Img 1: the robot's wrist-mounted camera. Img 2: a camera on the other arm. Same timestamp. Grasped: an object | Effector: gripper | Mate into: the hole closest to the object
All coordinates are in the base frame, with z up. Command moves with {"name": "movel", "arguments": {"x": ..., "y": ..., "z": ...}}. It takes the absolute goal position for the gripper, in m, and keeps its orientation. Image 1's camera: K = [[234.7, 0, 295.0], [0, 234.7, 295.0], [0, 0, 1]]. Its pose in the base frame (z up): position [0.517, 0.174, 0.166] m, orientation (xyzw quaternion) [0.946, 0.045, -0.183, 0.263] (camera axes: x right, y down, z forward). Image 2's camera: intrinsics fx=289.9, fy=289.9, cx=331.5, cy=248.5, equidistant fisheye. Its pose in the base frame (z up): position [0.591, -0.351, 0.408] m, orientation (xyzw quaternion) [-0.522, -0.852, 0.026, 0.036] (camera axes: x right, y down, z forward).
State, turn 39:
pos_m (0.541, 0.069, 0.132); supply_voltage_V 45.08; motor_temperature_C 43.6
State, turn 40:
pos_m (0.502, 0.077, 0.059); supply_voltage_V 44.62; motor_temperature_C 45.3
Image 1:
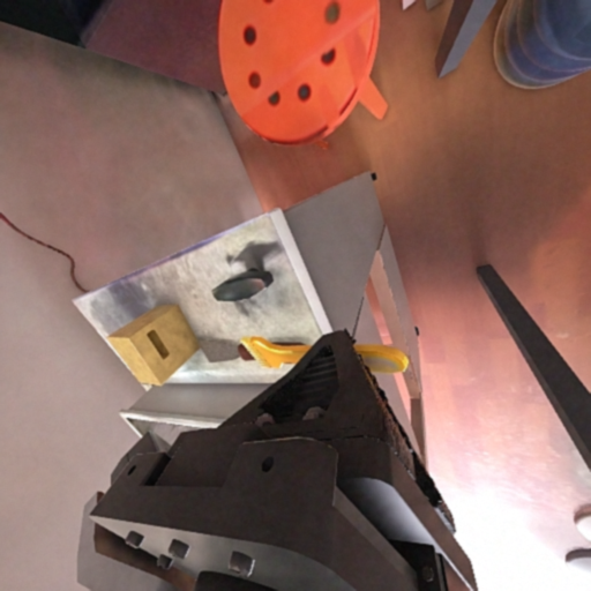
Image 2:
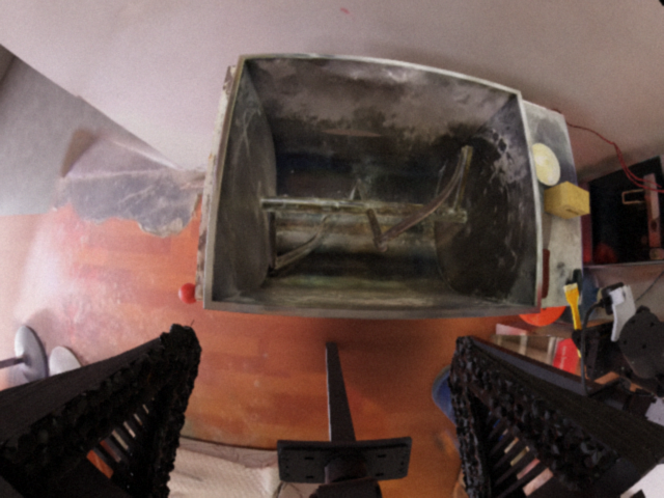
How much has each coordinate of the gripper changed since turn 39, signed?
(-0.039, 0.008, -0.073)
